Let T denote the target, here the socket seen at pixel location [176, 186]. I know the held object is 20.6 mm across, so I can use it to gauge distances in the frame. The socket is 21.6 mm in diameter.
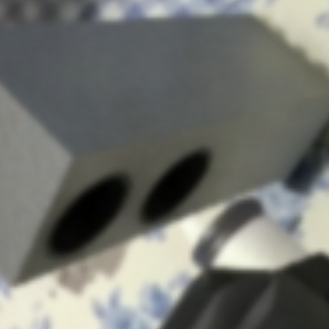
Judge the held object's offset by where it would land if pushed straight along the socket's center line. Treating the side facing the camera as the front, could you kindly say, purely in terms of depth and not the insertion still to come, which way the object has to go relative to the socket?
Toward the back
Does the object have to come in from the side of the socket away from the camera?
No
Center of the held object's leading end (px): [222, 229]
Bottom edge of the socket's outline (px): [146, 218]
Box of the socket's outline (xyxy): [144, 153, 207, 219]
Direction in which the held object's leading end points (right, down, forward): [-0.72, -0.67, 0.20]
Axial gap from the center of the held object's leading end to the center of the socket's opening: 20.0 mm
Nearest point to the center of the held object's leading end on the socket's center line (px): [232, 239]
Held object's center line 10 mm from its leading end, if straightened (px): [254, 259]
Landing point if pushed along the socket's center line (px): [163, 173]
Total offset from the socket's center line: 12.3 mm
